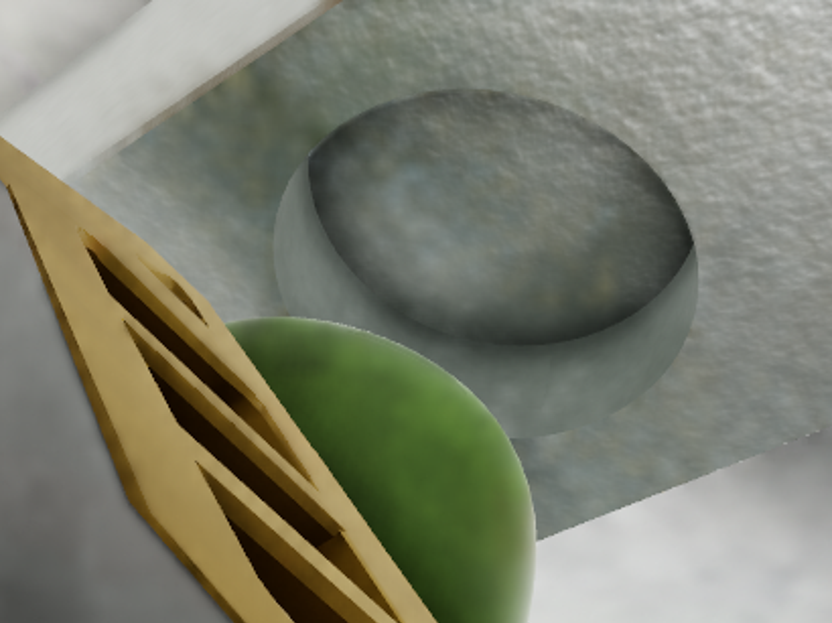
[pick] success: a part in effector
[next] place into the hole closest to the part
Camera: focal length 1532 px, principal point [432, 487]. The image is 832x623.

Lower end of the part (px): [329, 449]
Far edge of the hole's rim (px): [437, 429]
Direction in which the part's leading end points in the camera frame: [0.20, -0.77, 0.61]
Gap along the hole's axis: 21.7 mm
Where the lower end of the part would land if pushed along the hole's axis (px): [392, 247]
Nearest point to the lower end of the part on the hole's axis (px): [433, 486]
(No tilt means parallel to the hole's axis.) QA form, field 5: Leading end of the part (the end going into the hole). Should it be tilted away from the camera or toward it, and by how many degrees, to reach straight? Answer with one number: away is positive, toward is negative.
7°
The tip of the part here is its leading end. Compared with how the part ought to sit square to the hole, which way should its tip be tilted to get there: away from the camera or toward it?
Away from the camera
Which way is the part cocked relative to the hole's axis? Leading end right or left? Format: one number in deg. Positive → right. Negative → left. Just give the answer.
+1
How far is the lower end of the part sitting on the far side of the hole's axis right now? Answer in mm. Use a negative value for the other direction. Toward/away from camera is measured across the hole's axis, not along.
-0.8
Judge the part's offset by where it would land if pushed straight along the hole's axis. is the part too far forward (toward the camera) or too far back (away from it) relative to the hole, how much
too far forward, 0.8 mm
